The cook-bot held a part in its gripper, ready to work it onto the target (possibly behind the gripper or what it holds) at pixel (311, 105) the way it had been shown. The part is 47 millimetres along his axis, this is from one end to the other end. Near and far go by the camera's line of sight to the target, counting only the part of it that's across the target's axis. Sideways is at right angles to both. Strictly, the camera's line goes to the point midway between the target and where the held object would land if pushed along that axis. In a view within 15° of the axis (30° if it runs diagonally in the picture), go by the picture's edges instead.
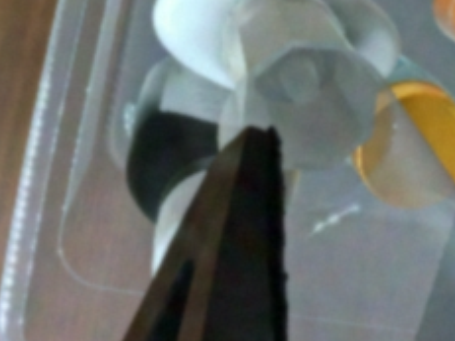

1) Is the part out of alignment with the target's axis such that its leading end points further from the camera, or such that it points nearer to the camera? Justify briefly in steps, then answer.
If it were straight, the part would be seen about 23° from end-on
It's seen about 29° from end-on
Its tail end leans 29 - 23 = 6° further from the camera, so its leading end points nearer to the camera
Answer: nearer
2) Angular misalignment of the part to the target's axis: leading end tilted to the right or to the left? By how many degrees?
1° left
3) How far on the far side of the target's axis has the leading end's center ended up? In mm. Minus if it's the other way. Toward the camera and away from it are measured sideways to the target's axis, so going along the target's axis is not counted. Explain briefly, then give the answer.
Leading end at (308, 129), target at (311, 105)
Gap along the axis ≈ 5.7 mm
Pushed straight on, it lands at (304, 117)
Its miss has a component of 8.2 px further from the camera
Scale that way ≈ 5.26 px/mm
Offset = 8.2 / 5.26 = 1.6 mm
Answer: 1.6
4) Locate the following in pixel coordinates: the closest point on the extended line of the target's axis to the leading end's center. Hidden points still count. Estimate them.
(315, 117)
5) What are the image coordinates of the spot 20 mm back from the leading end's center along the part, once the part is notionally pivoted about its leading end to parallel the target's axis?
(328, 180)
